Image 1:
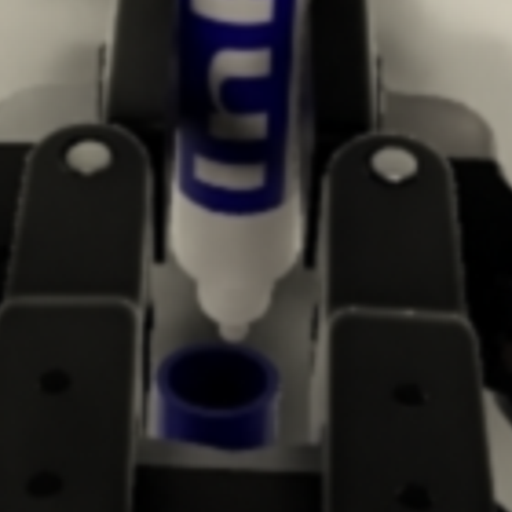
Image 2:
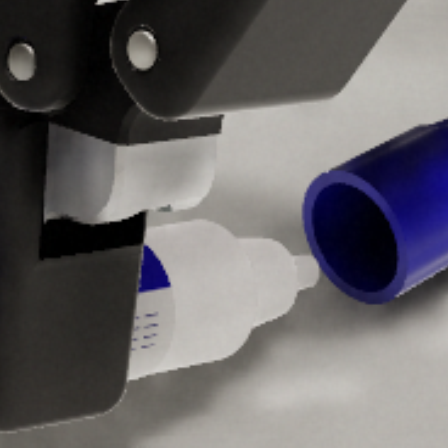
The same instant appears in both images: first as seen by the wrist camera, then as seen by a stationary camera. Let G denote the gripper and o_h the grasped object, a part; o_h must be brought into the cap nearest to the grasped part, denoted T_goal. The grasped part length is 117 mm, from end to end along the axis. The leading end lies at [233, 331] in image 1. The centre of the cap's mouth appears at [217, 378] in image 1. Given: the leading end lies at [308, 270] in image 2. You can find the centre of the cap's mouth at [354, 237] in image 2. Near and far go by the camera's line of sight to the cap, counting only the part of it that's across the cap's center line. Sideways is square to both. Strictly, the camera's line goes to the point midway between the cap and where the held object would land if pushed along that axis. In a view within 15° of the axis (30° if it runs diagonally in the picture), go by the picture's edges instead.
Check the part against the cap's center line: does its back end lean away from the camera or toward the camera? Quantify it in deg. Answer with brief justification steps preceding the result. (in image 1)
If it were straight, the part would be seen about 56° from end-on
It's seen about 41° from end-on
Its back end leans 56 - 41 = 15° toward the camera, so its leading end points away from the camera
Answer: Toward, 15°
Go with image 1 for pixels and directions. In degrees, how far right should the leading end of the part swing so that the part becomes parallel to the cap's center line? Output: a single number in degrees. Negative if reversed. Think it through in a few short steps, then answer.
Leading end at [233, 331]
50 mm back along its center line: [242, 66]
If it were straight, that would be at [244, 14]
The difference has a component of 0.8 px left
At about 7.75 px/mm, that's 0.8 / 7.75 = 0.1 mm
Its back end leans asin(0.1 / 50) = 0° that way
Answer: 0
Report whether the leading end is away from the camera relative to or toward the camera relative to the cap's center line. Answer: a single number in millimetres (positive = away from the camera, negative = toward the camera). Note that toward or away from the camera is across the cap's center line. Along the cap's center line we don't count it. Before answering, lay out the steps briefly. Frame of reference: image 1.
Image 1: leading end at [233, 331], cap at [217, 378]
Image 2: leading end at [308, 270], cap at [354, 237]
Let g be the gap along the axis, d the offset away from image 1's camera, and s the offset to the right in image 1
s ≈ 2.1 mm
In image 1 it looks 6.9 mm out along the axis: 0.81 g + 0.58 d = 6.9
In image 2 it looks 0.8 mm across the axis (down is positive): 0.81 d - 0.59 s = 0.8
Solving: g = 6.7 mm, d = 2.5 mm
Answer: +2.5
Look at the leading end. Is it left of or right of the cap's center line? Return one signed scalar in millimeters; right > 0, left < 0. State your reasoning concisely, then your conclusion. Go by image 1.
Leading end at [233, 331], cap at [217, 378]
Gap along the axis ≈ 6.6 mm
Pushed straight in, it lands at [231, 368]
Its miss has a component of 14.0 px right
Scale that way ≈ 6.73 px/mm
Offset = 14.0 / 6.73 = 2.1 mm
Answer: +2.1
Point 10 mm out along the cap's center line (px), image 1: [219, 321]
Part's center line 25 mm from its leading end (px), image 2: [168, 297]
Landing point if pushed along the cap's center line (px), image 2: [344, 250]
